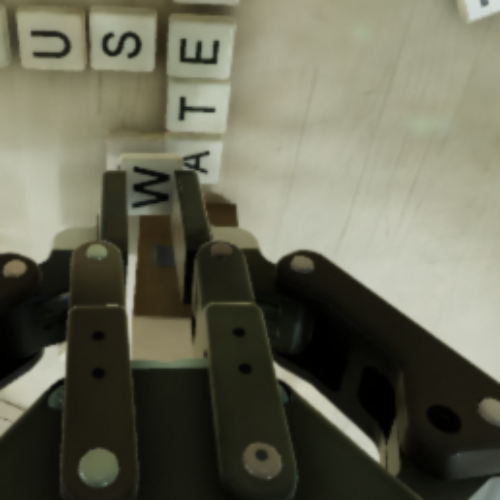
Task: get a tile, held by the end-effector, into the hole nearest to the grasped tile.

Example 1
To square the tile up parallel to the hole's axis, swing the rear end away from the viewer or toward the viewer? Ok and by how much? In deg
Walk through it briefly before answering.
If it were straight, the tile would be seen about 46° from end-on
It's seen about 62° from end-on
Its rear end leans 62 - 46 = 16° away from the viewer, so its leading end points toward the viewer
So: Toward, 16°

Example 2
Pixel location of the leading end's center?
[149, 212]

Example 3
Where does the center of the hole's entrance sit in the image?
[190, 256]

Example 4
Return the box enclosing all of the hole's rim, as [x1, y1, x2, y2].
[155, 246, 225, 268]

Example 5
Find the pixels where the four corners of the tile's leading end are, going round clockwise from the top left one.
[118, 209], [179, 209], [181, 215], [119, 216]

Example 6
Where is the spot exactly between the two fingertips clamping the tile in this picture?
[150, 196]

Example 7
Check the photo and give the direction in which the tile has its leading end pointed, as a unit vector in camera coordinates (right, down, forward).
[-0.04, 0.94, 0.34]

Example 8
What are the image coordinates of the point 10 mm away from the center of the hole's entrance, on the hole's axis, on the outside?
[192, 235]

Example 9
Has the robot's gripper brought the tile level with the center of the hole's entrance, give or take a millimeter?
No

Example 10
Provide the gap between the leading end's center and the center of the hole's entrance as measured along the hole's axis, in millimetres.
17.0 mm

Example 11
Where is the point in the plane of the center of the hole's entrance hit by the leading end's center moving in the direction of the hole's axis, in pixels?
[148, 250]

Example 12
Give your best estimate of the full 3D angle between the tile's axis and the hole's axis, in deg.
16°
